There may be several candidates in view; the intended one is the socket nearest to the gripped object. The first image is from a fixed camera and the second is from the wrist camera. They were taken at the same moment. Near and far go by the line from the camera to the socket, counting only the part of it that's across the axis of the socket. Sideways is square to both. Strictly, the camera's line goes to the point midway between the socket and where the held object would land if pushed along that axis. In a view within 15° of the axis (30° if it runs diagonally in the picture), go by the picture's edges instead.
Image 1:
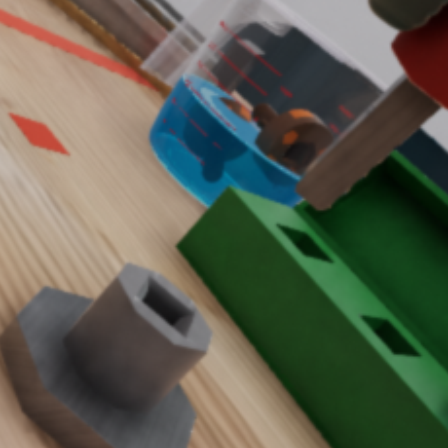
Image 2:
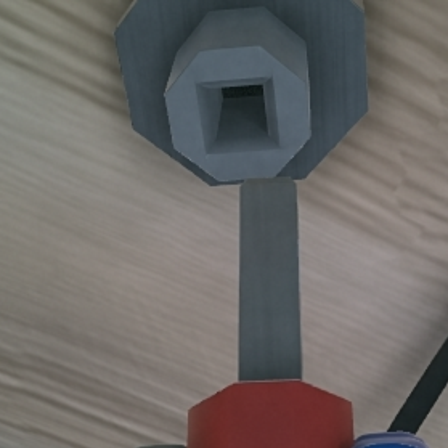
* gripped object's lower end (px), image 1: (310, 194)
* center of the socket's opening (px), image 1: (166, 305)
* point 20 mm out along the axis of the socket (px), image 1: (227, 237)
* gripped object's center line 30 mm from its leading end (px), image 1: (420, 91)
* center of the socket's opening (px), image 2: (238, 116)
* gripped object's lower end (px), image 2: (269, 190)
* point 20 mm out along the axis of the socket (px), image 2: (231, 169)
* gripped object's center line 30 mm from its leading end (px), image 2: (271, 383)
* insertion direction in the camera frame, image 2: [0.01, -0.60, 0.80]
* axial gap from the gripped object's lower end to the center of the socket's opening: 36.5 mm
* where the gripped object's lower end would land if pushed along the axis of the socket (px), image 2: (275, 88)
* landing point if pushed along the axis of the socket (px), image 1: (194, 318)
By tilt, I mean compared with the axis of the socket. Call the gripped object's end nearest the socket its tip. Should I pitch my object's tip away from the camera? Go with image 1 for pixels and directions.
No.
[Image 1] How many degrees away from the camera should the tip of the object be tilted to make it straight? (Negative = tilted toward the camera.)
-23.3°
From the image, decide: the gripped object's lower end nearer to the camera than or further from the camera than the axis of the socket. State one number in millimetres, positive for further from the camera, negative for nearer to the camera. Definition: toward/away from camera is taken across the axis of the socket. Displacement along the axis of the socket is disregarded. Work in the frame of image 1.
+5.3
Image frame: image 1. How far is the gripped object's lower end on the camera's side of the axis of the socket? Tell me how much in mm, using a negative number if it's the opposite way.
-5.3
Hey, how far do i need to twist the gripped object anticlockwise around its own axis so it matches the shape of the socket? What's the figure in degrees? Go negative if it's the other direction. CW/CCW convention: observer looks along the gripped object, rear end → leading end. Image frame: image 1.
+1.9
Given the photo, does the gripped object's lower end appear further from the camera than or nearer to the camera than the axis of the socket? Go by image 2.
nearer
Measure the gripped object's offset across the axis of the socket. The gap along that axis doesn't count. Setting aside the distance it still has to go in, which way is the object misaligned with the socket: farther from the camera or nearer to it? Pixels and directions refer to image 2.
Nearer
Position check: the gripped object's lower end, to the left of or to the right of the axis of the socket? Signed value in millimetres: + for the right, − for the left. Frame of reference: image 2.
+5.8
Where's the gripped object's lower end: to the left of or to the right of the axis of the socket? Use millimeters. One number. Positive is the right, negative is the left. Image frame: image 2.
+5.8
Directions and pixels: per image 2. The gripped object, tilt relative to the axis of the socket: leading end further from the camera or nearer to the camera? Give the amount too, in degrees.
nearer, 23.1°
